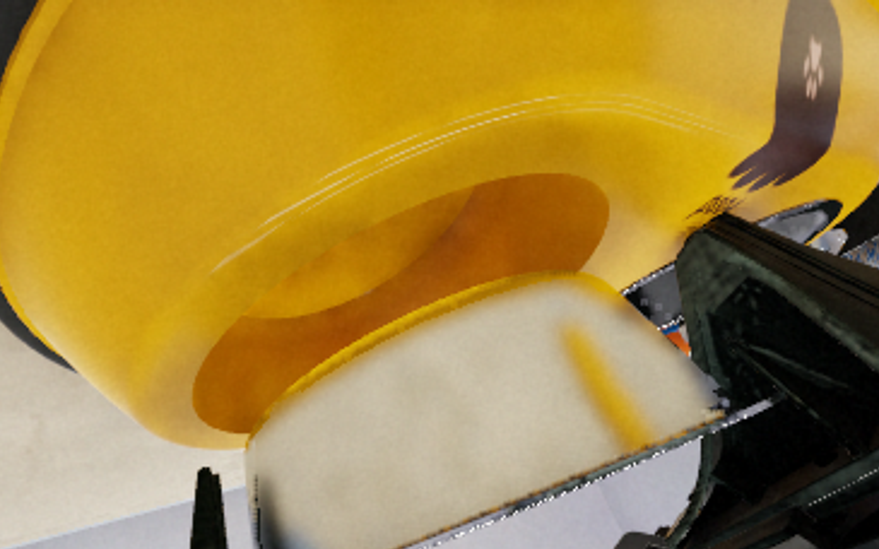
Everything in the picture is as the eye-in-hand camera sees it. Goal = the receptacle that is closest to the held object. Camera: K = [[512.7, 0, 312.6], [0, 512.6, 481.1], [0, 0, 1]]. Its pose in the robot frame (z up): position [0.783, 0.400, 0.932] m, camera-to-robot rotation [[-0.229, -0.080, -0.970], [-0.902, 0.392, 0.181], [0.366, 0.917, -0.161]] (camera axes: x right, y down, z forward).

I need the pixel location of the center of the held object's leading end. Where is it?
(408, 379)
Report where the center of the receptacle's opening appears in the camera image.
(391, 343)
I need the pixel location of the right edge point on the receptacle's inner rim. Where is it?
(602, 238)
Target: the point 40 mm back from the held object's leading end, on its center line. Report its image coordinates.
(468, 509)
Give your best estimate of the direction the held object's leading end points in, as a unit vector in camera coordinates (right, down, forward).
[-0.37, -0.91, 0.16]
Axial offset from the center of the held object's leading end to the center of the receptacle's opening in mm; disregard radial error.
15.7 mm
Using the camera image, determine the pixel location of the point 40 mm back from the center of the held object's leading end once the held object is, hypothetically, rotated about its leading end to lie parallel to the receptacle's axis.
(467, 510)
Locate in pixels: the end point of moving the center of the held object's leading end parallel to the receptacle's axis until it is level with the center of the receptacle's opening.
(387, 331)
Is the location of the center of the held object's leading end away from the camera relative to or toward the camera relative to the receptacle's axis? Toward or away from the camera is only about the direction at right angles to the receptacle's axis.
Toward
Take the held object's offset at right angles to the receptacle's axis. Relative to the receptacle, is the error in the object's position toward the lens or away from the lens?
Toward the lens
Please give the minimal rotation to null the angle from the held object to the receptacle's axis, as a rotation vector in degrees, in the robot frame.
[-1, 0, 0]
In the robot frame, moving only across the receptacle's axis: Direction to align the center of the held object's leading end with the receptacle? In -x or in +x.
-x
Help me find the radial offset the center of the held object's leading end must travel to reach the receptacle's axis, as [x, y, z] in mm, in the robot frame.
[-10.9, -0.5, 0.0]
